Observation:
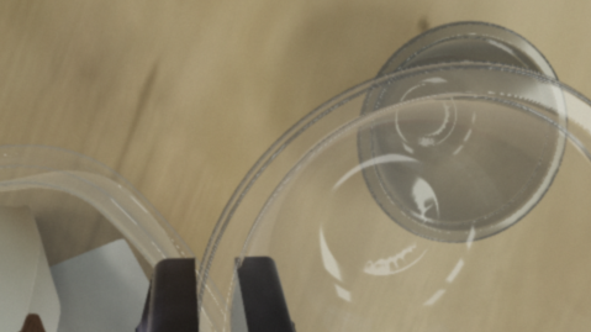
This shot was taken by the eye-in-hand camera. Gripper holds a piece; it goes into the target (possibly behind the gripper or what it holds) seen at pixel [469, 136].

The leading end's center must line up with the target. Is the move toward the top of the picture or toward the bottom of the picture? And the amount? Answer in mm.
3.0 mm up
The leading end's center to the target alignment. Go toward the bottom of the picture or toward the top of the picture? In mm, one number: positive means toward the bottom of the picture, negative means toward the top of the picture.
-3.0
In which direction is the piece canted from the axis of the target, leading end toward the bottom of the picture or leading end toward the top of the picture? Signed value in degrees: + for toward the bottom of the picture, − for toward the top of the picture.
-1
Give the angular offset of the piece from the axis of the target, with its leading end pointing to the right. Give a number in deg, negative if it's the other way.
0
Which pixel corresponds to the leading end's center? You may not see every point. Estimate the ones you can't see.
[384, 221]
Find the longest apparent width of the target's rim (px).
199
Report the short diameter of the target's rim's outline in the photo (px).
179
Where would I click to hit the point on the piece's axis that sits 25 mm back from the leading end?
[412, 257]
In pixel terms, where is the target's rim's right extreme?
[557, 130]
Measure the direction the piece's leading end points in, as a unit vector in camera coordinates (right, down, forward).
[-0.28, -0.20, 0.94]
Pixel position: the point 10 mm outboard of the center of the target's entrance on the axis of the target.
[478, 140]
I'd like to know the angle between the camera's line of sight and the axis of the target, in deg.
26
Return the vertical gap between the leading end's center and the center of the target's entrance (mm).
86.5
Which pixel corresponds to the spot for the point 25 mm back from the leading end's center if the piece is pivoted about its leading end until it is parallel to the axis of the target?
[413, 256]
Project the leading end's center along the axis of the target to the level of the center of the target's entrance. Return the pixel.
[327, 152]
